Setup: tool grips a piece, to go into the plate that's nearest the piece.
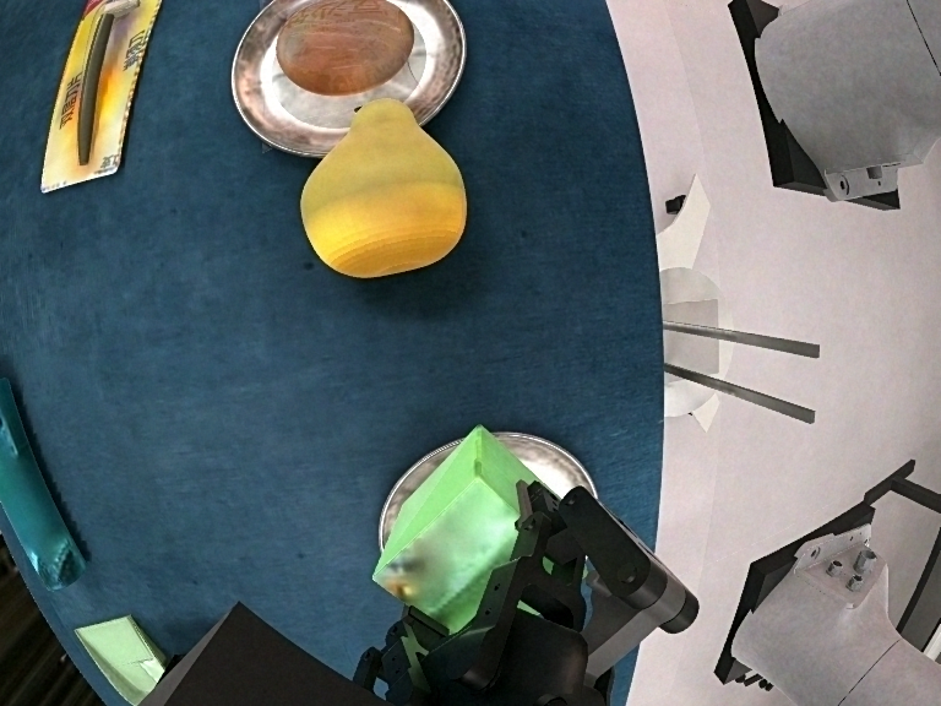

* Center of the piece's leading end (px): [483, 504]
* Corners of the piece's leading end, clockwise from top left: [397, 500], [480, 422], [568, 503], [485, 571]
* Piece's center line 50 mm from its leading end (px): [484, 555]
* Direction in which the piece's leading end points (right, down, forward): [0.01, -0.15, 0.99]
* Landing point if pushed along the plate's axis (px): [481, 498]
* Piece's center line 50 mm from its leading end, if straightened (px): [500, 554]
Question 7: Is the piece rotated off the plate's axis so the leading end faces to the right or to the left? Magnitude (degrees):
Right, 8 deg
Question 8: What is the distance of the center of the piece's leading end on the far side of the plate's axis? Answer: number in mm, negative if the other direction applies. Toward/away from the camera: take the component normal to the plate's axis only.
-30.1
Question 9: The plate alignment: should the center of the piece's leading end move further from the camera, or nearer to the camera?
Further
